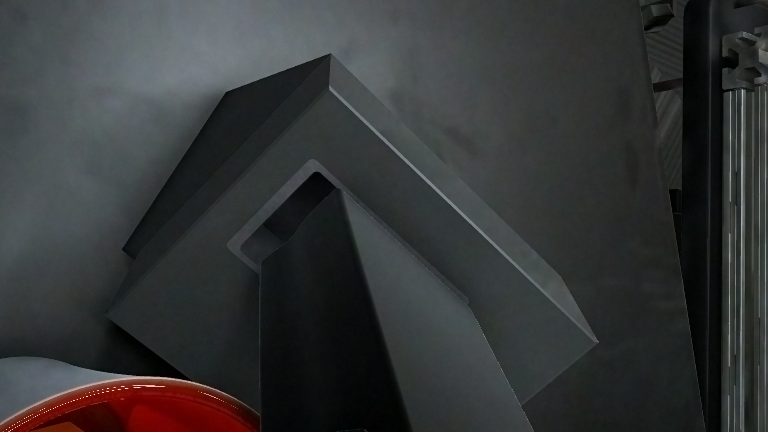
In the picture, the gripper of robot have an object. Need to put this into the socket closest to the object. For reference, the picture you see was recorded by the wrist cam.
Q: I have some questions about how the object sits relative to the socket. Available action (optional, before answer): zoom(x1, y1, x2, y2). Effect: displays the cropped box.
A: zoom(150, 52, 530, 432)
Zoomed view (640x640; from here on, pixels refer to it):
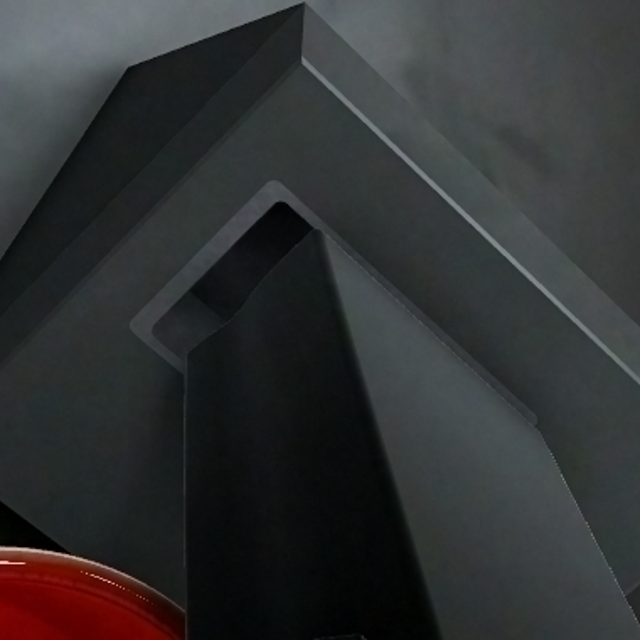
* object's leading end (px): (367, 394)
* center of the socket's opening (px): (337, 374)
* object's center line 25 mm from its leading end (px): (389, 472)
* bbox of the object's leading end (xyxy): [181, 222, 542, 548]
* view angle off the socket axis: 26 deg
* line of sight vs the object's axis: 27 deg
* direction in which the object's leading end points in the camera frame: [-0.14, -0.35, 0.93]
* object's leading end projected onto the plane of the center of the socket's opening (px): (367, 388)
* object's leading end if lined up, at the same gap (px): (337, 379)

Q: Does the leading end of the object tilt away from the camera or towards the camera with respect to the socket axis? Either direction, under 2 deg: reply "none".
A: none

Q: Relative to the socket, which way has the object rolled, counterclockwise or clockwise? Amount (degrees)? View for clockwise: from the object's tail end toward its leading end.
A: 1 deg clockwise

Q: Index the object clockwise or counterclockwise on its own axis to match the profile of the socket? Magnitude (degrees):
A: 1 deg counterclockwise

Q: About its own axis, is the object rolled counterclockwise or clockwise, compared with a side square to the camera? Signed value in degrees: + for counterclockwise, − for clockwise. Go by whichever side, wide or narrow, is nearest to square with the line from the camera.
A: 30

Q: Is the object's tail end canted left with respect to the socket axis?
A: no

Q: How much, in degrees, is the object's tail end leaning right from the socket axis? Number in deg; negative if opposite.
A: 5

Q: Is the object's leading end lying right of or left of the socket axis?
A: right

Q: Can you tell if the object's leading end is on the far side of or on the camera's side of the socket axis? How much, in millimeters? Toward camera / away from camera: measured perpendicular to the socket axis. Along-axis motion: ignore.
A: 2.8 mm to the far side

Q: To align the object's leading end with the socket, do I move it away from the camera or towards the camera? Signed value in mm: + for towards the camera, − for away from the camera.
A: 2.8
